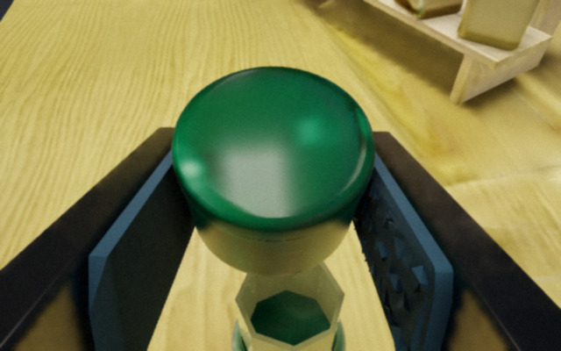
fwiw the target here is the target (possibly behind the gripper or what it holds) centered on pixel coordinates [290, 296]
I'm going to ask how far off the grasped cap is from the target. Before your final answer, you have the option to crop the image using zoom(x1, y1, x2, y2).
zoom(110, 11, 450, 351)
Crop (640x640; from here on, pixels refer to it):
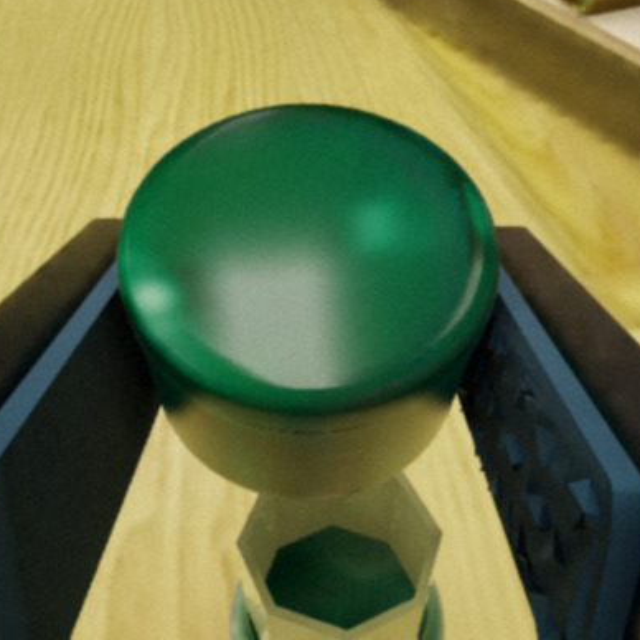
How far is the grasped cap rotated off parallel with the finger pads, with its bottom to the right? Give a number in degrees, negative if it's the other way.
-0.4
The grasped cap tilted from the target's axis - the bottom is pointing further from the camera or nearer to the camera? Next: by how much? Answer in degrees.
11.8° further
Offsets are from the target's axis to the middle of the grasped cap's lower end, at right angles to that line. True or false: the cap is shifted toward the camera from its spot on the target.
False
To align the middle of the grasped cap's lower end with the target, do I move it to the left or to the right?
right
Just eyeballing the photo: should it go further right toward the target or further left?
It should go further right.
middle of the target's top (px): (340, 536)
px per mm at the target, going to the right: 7.1
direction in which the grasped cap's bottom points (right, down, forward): [-0.02, 0.54, 0.84]
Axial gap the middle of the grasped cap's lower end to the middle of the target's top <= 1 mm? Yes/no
no
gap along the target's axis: 32.9 mm
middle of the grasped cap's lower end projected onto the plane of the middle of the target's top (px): (310, 506)
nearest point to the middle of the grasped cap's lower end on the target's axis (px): (346, 388)
